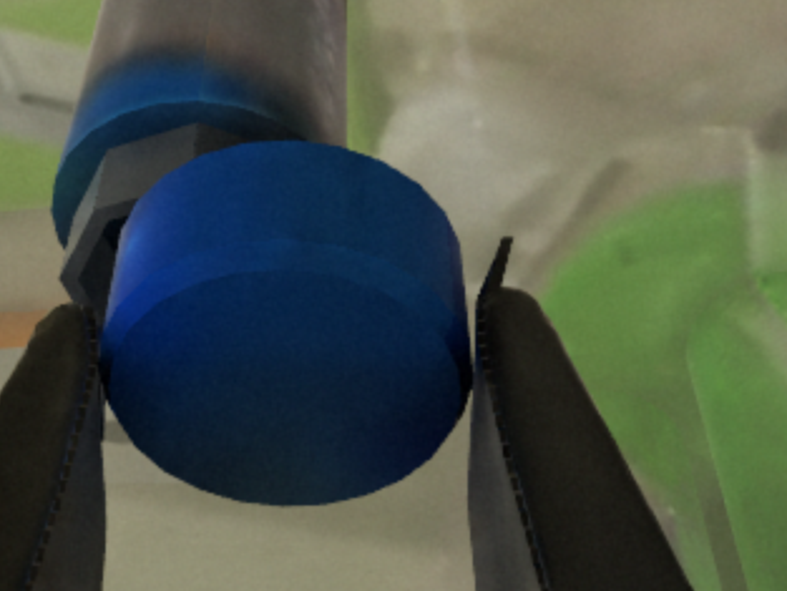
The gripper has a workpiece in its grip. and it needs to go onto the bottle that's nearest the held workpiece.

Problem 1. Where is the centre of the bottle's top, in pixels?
x=189, y=285

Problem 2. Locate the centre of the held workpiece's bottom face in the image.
x=289, y=270

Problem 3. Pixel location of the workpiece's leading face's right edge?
x=461, y=283

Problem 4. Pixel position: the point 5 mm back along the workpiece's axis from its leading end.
x=287, y=330

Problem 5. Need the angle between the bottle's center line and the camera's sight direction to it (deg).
50.0°

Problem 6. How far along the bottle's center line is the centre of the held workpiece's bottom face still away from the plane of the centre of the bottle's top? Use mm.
3.1 mm

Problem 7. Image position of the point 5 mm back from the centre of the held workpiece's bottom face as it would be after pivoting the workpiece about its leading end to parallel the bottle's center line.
x=286, y=329

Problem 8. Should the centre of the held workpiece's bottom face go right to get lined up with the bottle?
No

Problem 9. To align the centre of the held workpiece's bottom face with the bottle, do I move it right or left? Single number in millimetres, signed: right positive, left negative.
-7.5

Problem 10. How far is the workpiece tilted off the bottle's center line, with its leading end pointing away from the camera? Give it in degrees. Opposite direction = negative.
-1.3

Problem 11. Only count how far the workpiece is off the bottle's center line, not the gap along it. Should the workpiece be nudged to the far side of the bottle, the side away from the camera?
Yes

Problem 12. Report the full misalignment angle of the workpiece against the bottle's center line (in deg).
1.4°

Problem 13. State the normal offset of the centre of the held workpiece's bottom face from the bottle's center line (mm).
9.7 mm
